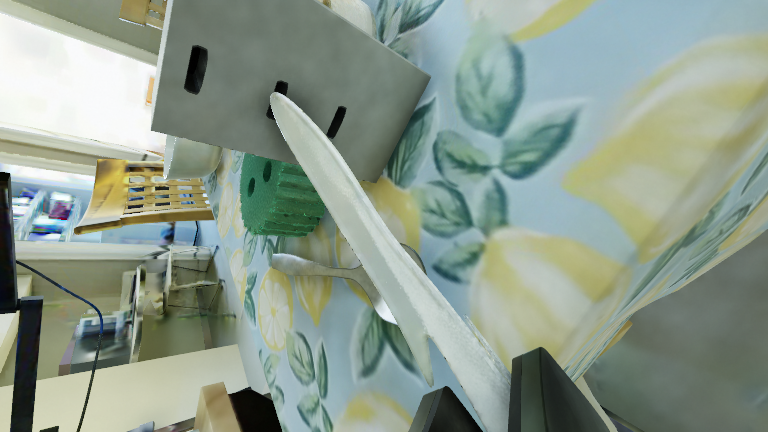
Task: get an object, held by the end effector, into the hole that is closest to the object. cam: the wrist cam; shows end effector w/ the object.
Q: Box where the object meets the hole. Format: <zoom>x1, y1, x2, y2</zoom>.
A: <zoom>210, 30, 360, 180</zoom>
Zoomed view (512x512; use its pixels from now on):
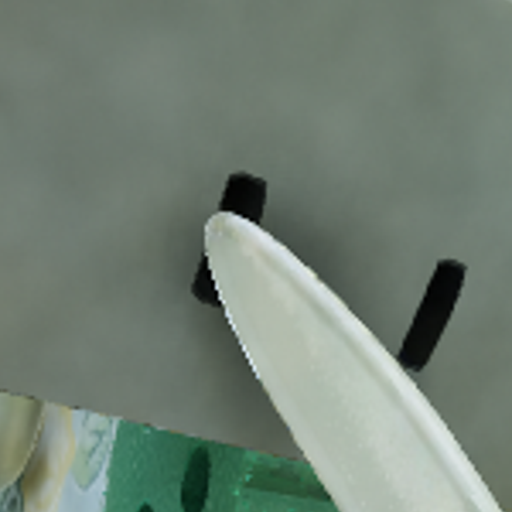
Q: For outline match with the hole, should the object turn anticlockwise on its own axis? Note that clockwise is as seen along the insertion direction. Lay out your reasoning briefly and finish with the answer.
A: Across its leading end, its midline runs from (203, 236) to (222, 204)
Matched to the hole, that would run from (205, 237) to (220, 204)
So it's rolled about 8° clockwise
Final answer: yes
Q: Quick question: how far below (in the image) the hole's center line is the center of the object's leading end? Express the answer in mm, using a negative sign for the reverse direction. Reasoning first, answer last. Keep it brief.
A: Leading end at (212, 220), hole at (230, 241)
Gap along the axis ≈ 4.4 mm
Pushed straight in, it lands at (203, 207)
Its miss has a component of 38.6 px toward the top of the picture
Scale that way ≈ 8.82 px/mm
Offset = 38.6 / 8.82 = 4.4 mm
Final answer: -4.4
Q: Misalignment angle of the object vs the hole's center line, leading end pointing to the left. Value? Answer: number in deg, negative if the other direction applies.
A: 7
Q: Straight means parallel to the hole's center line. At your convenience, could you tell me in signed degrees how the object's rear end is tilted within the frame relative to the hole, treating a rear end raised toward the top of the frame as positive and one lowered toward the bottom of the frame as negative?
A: -17°
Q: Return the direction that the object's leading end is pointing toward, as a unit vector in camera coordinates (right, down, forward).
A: [-0.56, -0.75, 0.35]
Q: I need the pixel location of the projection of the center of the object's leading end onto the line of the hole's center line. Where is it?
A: (240, 255)
